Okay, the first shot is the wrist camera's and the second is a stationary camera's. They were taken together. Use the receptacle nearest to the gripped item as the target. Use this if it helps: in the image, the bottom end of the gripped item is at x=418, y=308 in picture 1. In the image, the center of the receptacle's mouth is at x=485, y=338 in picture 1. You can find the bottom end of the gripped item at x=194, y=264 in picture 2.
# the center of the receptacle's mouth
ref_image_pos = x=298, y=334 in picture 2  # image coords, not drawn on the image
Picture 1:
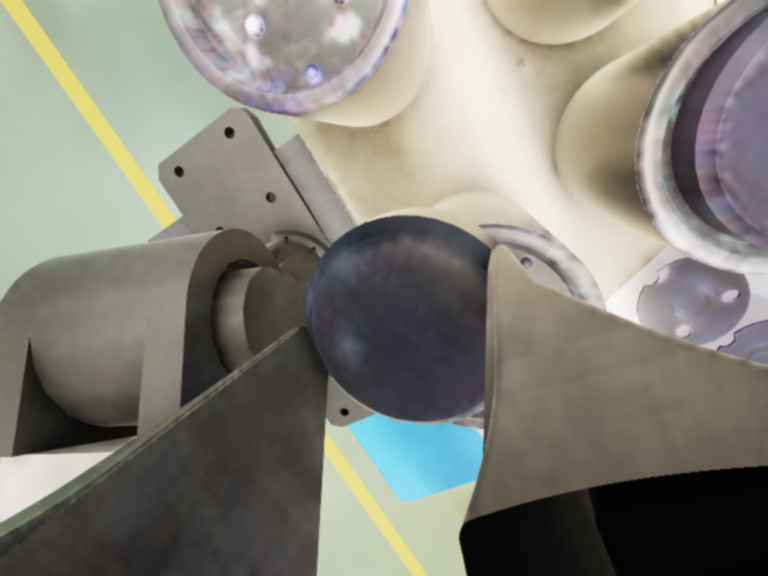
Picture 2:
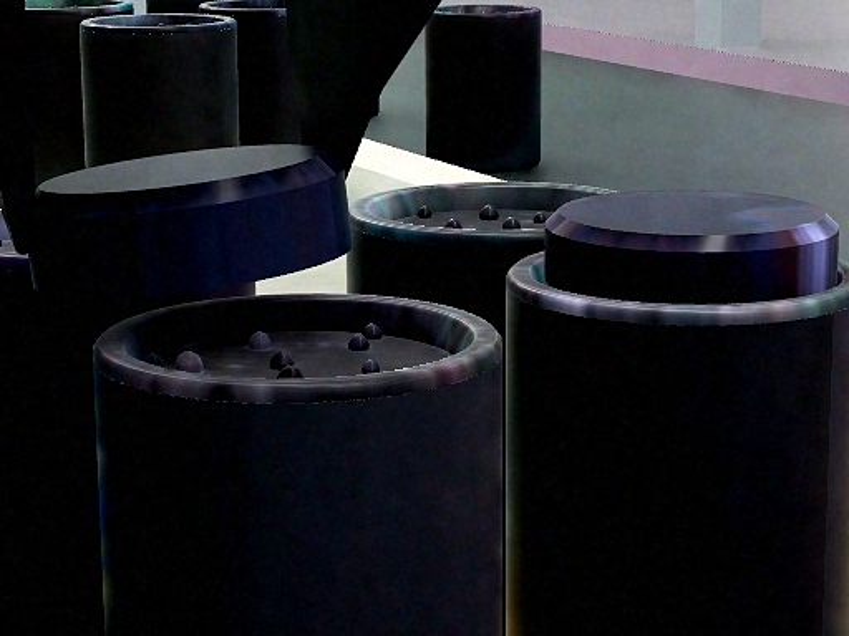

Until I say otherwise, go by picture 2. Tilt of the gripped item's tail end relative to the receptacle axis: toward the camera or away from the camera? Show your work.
If it were straight, the gripped item would be seen about 79° from end-on
It's seen about 81° from end-on
Its tail end leans 81 - 79 = 2° away from the camera, so its leading end points toward the camera
=> Away
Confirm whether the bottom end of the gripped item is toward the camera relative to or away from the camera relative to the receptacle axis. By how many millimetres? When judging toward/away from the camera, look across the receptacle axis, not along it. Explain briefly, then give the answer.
Picture 2: leading end at x=194, y=264, receptacle at x=298, y=334
Picture 1: leading end at x=418, y=308, receptacle at x=485, y=338
Let g be the gap along the axis, d the offset away from picture 2's camera, and s the offset to the right in picture 2
s ≈ -18.3 mm
In picture 2 it looks 13.2 mm out along the axis: 0.97 g + 0.23 d + 0.01 s = 13.2
In picture 1 it looks -10.7 mm out along the axis: 0.45 g - 0.89 d + 0.04 s = -10.7
Solving: g = 9.9 mm, d = 16.2 mm
=> Away, 16.2 mm
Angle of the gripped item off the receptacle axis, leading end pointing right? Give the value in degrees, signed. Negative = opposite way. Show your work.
Leading end at x=194, y=264
10 mm back along its center line: x=186, y=210
If it were straight, that would be at x=192, y=210
The difference has a component of 5.9 px left
At about 5.54 px/mm, that's 5.9 / 5.54 = 1.1 mm
Its tail end leans asin(1.1 / 10) = 6° that way, so its leading end points right
=> 6
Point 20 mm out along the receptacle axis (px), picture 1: x=491, y=371
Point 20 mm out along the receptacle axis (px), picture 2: x=296, y=223
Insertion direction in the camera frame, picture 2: [0.01, 0.98, 0.22]
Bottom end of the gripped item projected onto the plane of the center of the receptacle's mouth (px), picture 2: x=195, y=317
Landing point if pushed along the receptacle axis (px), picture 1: x=421, y=296
